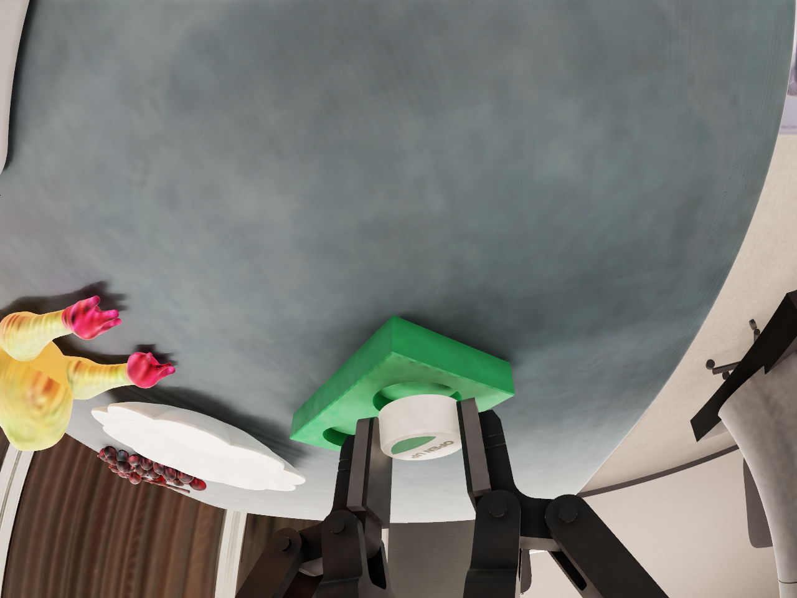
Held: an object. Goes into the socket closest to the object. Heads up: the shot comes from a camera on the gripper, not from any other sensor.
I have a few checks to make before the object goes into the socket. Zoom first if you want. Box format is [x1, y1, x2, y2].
[320, 280, 500, 460]
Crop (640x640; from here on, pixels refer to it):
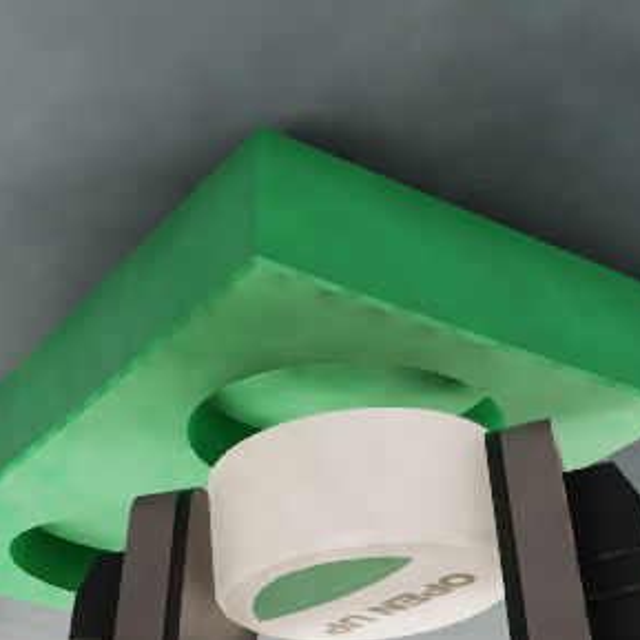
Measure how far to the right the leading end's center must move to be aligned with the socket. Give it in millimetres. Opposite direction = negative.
-1
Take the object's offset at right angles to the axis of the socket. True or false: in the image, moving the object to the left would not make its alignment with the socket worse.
True
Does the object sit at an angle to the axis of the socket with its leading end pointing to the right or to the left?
Left
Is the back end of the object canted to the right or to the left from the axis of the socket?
Right
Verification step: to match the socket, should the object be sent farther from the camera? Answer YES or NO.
YES
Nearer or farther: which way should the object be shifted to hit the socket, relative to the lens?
Farther
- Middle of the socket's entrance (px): (346, 438)
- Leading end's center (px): (357, 476)
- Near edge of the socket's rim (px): (345, 362)
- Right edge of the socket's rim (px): (505, 434)
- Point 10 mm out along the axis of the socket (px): (346, 517)
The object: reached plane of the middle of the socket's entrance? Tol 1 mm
No
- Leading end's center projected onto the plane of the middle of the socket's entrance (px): (356, 402)
